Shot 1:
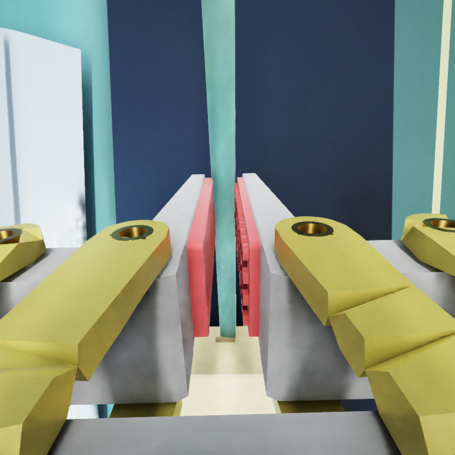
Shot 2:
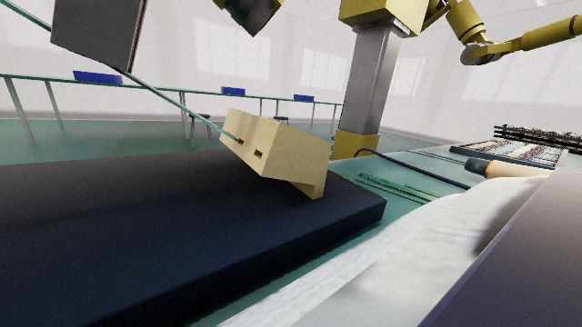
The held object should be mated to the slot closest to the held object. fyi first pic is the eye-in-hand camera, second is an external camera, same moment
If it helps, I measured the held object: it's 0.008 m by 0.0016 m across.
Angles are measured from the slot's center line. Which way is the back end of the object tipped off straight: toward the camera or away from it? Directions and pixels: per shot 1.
The back end is tipped toward the camera.
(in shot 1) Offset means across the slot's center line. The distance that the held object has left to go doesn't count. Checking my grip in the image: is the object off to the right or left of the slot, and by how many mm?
Right, 1.5 mm
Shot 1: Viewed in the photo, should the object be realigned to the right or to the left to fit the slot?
Left
